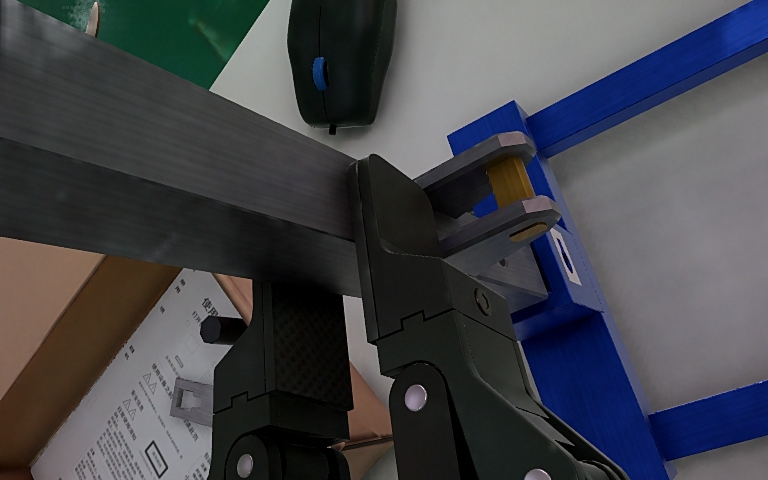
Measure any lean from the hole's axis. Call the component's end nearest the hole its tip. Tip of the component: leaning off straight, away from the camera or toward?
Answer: Toward

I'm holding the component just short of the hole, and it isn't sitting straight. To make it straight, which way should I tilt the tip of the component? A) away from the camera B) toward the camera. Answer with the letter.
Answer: A

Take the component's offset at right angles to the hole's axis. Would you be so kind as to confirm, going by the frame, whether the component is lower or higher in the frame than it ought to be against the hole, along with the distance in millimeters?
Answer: Lower, 1.9 mm

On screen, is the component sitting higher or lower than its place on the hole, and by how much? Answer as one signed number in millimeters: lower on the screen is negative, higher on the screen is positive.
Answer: -1.9 mm

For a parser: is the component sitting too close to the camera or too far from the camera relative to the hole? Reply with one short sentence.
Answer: It is too close to the camera.

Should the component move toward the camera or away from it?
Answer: away
